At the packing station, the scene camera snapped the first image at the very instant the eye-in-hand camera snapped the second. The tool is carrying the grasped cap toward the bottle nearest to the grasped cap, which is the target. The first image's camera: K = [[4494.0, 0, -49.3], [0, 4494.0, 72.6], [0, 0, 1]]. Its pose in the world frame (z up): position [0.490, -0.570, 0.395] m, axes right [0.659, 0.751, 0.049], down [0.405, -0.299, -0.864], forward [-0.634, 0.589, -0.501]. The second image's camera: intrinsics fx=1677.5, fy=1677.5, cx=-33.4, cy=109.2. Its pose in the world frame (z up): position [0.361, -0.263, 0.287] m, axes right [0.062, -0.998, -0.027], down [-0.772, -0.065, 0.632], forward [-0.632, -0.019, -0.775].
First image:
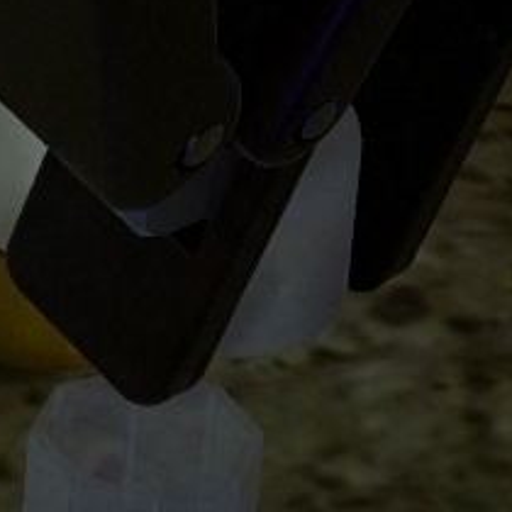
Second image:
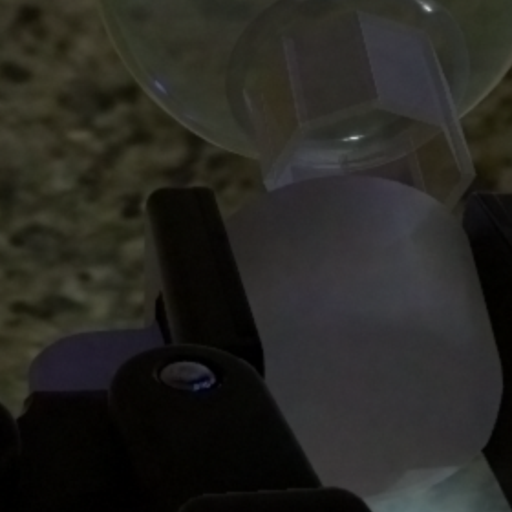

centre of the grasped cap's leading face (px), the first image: (200, 278)
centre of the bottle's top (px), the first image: (146, 432)
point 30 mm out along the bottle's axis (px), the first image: (169, 166)
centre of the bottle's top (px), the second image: (369, 179)
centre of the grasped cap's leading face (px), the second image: (332, 276)
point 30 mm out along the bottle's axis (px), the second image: (420, 389)
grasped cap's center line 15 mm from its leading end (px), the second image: (353, 387)
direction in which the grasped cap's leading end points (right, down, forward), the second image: [0.04, -0.62, 0.78]
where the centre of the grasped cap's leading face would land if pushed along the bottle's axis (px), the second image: (313, 179)
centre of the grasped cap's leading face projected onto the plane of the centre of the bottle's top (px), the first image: (188, 408)
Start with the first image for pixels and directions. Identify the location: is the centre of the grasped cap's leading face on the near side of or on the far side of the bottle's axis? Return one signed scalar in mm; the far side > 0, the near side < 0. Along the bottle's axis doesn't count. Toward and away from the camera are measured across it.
4.8
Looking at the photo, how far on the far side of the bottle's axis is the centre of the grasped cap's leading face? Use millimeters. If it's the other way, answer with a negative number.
4.8
